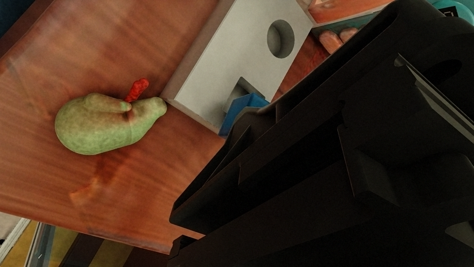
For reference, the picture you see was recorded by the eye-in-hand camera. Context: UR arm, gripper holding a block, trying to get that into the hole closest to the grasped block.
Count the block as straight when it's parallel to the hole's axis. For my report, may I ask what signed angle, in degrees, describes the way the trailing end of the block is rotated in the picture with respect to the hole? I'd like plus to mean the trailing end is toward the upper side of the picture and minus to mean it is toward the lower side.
+11°

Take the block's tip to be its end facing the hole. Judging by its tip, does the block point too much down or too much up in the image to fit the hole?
down

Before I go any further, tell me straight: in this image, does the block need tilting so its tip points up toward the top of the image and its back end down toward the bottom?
Yes

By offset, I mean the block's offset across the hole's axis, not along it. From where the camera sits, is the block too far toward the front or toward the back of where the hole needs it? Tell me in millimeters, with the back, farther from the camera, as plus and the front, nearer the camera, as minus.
-7.6 mm

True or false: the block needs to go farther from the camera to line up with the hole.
True

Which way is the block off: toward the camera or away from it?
Toward the camera, 7.6 mm.

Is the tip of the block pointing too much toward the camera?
No

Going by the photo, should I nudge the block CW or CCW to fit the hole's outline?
Nudge it 4° CW.

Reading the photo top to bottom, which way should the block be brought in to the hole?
Toward the top

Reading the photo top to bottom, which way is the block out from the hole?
Toward the bottom

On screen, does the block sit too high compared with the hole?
No
